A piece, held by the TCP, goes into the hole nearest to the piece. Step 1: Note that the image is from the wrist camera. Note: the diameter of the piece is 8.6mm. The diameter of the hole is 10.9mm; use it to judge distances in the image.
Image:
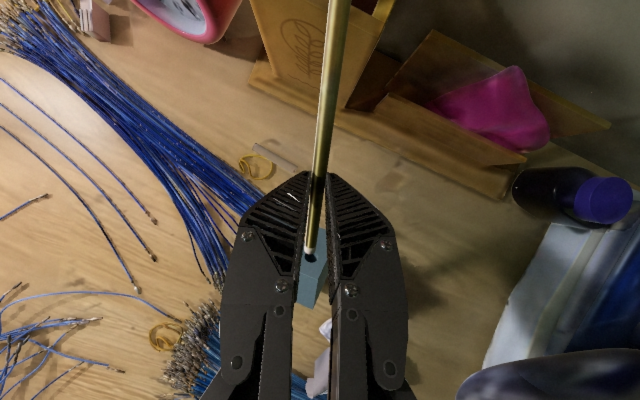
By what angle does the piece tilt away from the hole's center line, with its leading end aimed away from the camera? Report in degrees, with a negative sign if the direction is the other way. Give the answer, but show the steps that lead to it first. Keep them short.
If it were straight, the piece would be seen about 39° from end-on
It's seen about 42° from end-on
Its back end leans 42 - 39 = 3° away from the camera, so its leading end points toward the camera
Answer: -3
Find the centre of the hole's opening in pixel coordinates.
(311, 256)
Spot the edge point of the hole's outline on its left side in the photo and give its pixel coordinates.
(304, 256)
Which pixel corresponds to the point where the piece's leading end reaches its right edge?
(315, 251)
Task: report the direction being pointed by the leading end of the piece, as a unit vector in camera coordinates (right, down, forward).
[-0.11, 0.81, 0.57]
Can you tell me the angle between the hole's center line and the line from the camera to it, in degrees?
37°
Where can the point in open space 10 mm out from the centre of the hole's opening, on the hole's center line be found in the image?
(312, 248)
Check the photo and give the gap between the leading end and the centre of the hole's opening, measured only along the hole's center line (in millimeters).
9.5 mm
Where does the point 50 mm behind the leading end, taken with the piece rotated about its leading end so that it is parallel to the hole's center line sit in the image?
(315, 198)
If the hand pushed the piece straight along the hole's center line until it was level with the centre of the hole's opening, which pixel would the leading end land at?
(308, 258)
